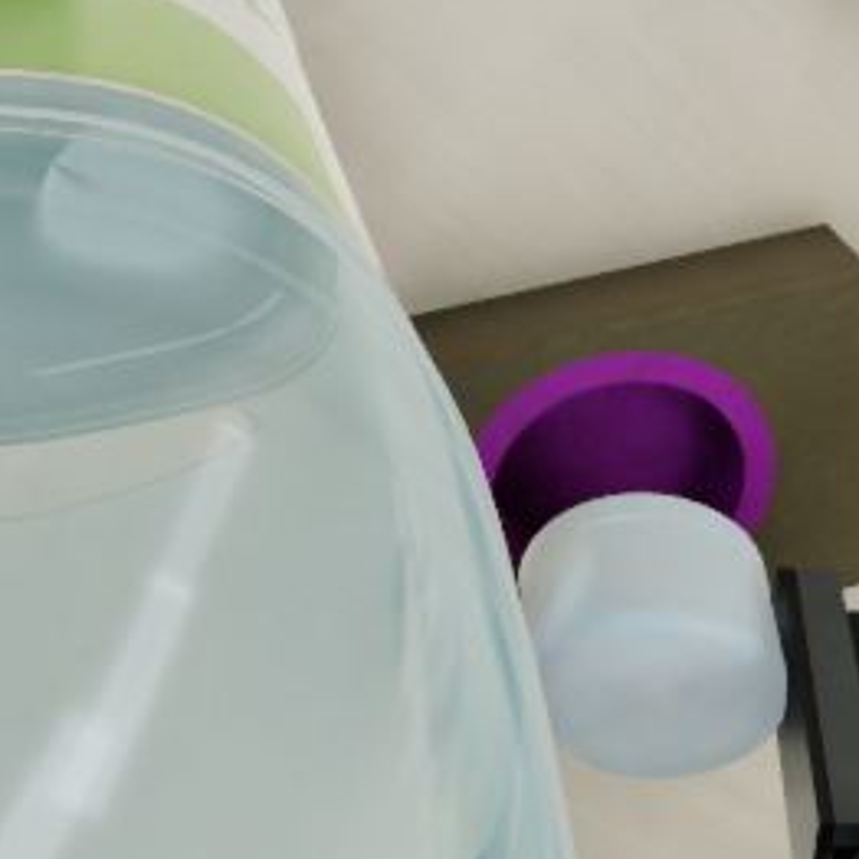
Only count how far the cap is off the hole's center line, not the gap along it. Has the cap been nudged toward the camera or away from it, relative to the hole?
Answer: Away from it

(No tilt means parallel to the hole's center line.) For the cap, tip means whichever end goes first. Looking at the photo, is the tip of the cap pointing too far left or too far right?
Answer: It's pointing too far right.

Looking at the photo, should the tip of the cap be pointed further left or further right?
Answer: It should be pointed further left.

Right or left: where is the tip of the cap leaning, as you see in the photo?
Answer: right

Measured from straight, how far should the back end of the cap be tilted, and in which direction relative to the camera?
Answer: 3°, toward the camera
